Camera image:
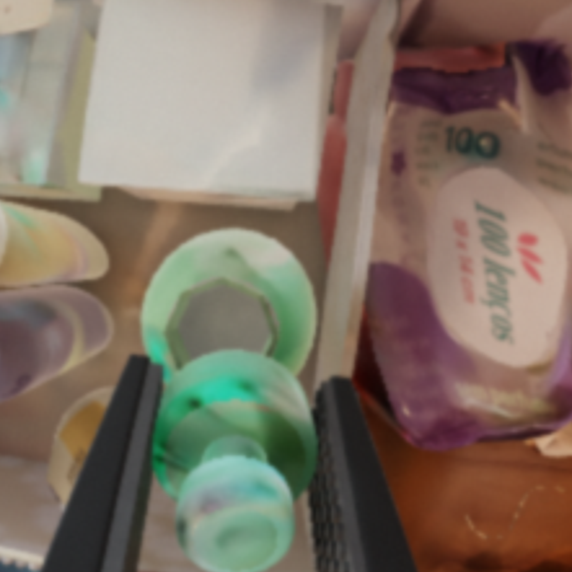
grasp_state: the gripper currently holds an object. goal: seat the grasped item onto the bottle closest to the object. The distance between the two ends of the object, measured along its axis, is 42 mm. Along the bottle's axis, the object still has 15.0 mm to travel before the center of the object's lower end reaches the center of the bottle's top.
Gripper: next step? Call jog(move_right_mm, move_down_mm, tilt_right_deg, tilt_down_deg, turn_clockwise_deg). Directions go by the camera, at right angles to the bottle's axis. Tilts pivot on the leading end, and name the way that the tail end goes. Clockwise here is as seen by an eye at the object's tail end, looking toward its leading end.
jog(-3.7, -17.0, -2, -13, 0)
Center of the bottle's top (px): (221, 335)
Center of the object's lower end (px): (234, 419)
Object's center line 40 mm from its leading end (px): (235, 532)
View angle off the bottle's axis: 8°
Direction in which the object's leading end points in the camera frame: [-0.05, -0.25, 0.97]
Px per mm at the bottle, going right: 4.1
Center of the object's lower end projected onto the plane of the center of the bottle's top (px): (236, 403)
